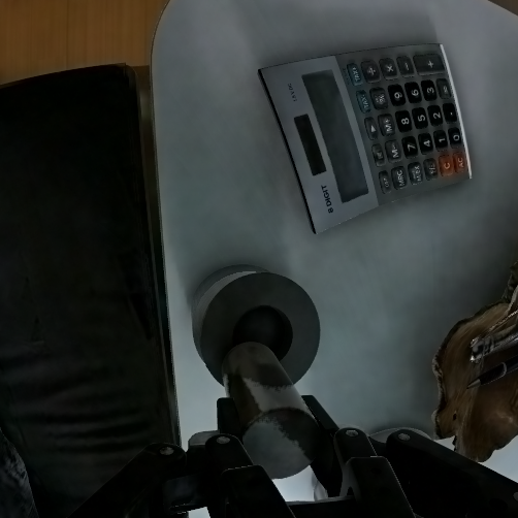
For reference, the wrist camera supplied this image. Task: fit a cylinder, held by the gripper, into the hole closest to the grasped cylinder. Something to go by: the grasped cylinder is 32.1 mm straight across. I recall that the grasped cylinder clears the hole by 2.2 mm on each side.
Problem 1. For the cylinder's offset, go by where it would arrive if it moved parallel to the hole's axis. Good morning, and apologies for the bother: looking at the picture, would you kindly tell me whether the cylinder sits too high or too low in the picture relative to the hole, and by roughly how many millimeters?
Too low, by 17 mm
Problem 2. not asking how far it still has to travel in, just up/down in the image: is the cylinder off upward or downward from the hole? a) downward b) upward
a
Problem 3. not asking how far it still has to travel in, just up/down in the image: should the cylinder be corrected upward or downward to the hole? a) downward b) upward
b
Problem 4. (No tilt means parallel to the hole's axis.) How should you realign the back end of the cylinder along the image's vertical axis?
Tilt it up
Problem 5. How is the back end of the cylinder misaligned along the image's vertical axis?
Tilted down
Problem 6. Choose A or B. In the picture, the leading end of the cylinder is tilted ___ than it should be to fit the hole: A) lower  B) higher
B
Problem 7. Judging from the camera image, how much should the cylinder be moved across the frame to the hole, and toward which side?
9 mm toward the right
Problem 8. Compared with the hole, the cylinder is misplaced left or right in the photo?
Left
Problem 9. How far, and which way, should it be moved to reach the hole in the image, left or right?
9 mm right
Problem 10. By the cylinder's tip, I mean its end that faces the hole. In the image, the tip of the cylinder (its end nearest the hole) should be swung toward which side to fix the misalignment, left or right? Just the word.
left
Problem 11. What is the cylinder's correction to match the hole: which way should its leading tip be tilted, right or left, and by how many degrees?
Left, 7 degrees
